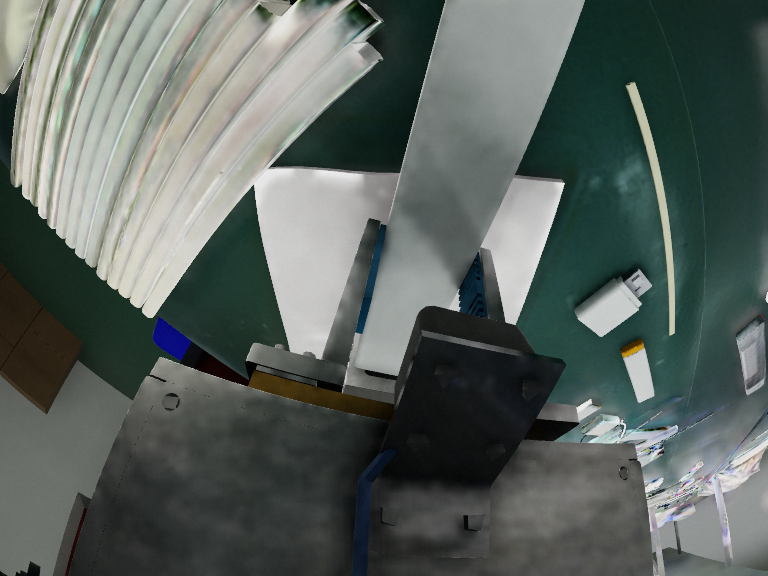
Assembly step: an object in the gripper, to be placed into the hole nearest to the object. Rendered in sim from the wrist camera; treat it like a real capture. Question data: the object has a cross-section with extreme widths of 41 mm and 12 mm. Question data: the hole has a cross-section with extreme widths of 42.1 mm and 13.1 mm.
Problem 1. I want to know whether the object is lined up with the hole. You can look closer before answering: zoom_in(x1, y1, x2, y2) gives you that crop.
zoom_in(240, 140, 500, 400)
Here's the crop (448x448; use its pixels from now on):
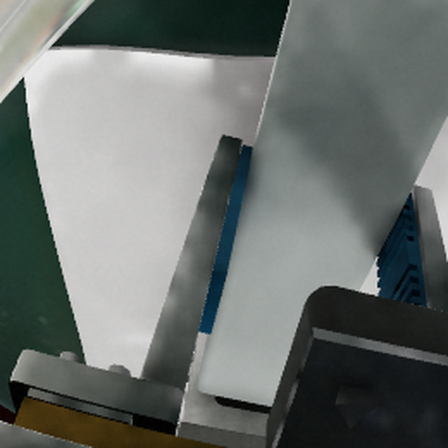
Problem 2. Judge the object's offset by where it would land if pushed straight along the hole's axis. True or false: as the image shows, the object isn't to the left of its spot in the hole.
False
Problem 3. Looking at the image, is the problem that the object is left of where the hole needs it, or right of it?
It's left of it.
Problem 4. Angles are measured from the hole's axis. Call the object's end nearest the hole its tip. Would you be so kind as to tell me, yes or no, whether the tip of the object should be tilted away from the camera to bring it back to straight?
No
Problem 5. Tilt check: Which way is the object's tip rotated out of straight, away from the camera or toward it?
The tip is rotated 4° away from the camera.
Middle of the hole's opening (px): (266, 399)
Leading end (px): (247, 388)
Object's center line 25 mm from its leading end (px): (260, 355)
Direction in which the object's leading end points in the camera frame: [-0.19, 0.66, 0.72]
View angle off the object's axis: 31°
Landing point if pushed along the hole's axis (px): (245, 393)
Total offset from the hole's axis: 8.7 mm
